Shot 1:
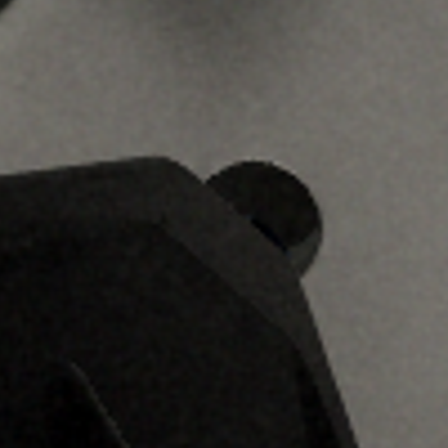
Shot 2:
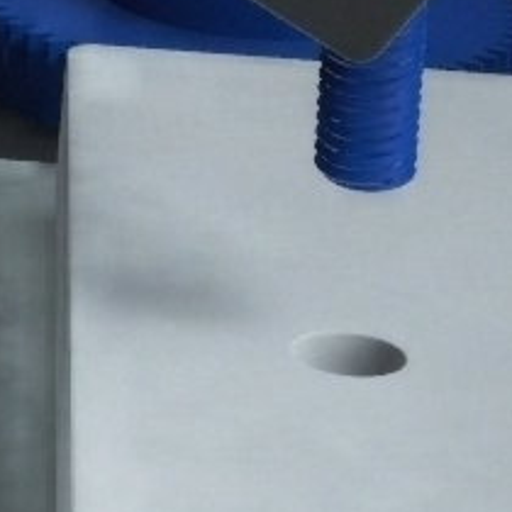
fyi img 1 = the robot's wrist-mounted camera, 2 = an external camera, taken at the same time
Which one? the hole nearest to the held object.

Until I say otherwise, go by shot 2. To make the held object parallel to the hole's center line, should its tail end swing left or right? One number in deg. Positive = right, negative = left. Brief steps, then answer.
Leading end at [364, 167]
10 mm back along its center line: [372, 55]
If it were straight, that would be at [378, 47]
The difference has a component of 5.6 px left
At about 12.91 px/mm, that's 5.6 / 12.91 = 0.4 mm
Its tail end leans asin(0.4 / 10) = 2° that way, so its leading end points right
So: +2
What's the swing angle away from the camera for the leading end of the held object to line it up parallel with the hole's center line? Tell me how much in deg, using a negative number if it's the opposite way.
-10
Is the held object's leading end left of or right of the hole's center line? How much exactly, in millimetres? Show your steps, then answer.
Leading end at [364, 167], hole at [349, 352]
Gap along the axis ≈ 15.8 mm
Pushed straight in, it lands at [343, 352]
Its miss has a component of 5.5 px left
Scale that way ≈ 12.48 px/mm
Offset = 5.5 / 12.48 = 0.4 mm
So: left, 0.4 mm
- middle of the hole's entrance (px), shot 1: [254, 227]
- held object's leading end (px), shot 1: [231, 273]
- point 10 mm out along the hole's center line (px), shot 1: [243, 258]
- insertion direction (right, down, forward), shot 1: [0.07, -0.06, 1.00]
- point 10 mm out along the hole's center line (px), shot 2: [362, 236]
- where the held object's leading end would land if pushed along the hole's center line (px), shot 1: [249, 223]
